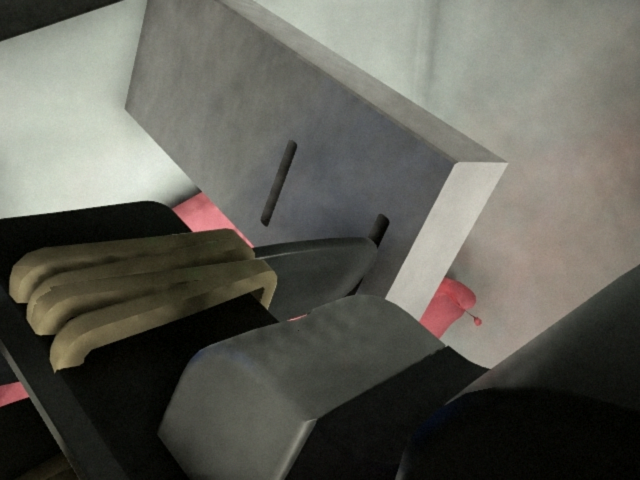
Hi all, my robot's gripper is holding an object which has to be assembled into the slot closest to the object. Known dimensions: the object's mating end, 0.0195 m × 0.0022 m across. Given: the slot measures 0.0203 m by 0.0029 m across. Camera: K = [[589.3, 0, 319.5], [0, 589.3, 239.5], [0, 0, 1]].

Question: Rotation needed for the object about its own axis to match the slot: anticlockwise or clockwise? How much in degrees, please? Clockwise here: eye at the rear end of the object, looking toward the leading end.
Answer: anticlockwise, 12°
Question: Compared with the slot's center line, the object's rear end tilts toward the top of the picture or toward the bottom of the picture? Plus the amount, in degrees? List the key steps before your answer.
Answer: Leading end at (362, 271)
10 mm back along its center line: (323, 278)
If it were straight, that would be at (322, 278)
The difference has a component of 0.5 px toward the bottom of the picture
At about 5.94 px/mm, that's 0.5 / 5.94 = 0.1 mm
Its rear end leans asin(0.1 / 10) = 1° that way, so its leading end points toward the top of the picture
Answer: down, 1°
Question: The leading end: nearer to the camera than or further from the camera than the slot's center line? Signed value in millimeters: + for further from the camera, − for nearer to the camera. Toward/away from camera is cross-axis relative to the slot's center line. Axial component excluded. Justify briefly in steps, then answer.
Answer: Leading end at (362, 271), slot at (363, 262)
Gap along the axis ≈ 1.4 mm
Pushed straight in, it lands at (367, 270)
Its miss has a component of 2.8 px nearer to the camera
Scale that way ≈ 4.07 px/mm
Offset = 2.8 / 4.07 = 0.7 mm
Answer: -0.7
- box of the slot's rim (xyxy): [340, 213, 388, 307]
